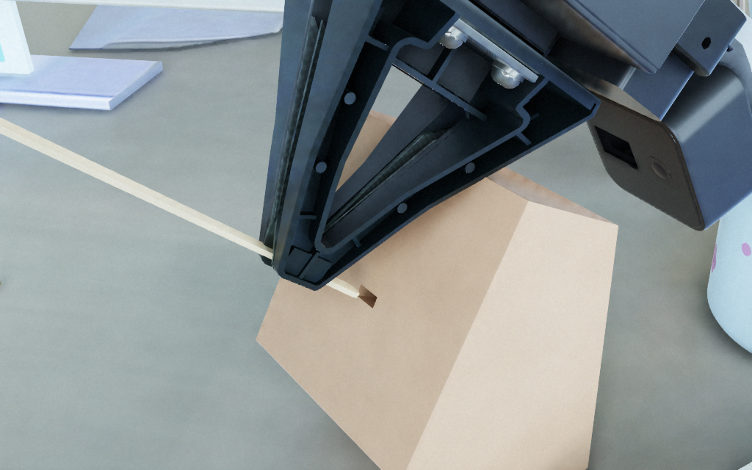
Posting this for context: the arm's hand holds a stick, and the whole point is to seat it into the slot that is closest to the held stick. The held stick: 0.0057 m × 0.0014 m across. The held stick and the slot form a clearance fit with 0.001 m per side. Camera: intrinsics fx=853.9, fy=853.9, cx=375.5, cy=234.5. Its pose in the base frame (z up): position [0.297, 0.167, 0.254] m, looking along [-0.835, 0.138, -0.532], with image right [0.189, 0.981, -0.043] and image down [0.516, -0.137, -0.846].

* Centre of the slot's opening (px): (366, 296)
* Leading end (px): (356, 293)
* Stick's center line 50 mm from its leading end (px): (199, 218)
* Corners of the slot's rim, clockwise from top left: (361, 284), (377, 297), (372, 308), (356, 295)
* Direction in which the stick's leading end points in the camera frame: [0.70, 0.38, 0.60]
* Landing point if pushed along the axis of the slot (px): (372, 294)
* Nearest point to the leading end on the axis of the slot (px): (351, 294)
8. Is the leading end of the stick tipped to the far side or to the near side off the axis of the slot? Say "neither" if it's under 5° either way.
neither
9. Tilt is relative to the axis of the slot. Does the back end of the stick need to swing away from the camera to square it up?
No
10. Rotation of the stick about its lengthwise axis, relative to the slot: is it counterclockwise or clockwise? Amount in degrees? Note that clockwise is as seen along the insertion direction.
Clockwise, 4°
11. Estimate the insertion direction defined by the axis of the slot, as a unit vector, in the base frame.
[-0.36, 0.78, -0.51]
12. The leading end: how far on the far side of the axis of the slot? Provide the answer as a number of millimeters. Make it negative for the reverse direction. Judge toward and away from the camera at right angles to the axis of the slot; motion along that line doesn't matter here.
-2.0
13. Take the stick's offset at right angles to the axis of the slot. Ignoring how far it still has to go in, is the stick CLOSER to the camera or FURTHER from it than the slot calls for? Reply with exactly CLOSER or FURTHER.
CLOSER
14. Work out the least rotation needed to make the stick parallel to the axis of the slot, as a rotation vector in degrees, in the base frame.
[9, 9, 7]
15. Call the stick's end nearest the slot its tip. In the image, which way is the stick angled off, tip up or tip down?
Tip down
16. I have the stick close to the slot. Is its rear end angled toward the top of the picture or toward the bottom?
Top
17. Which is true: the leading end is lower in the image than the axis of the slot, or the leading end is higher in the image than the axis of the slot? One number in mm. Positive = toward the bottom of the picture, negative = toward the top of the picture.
-0.5
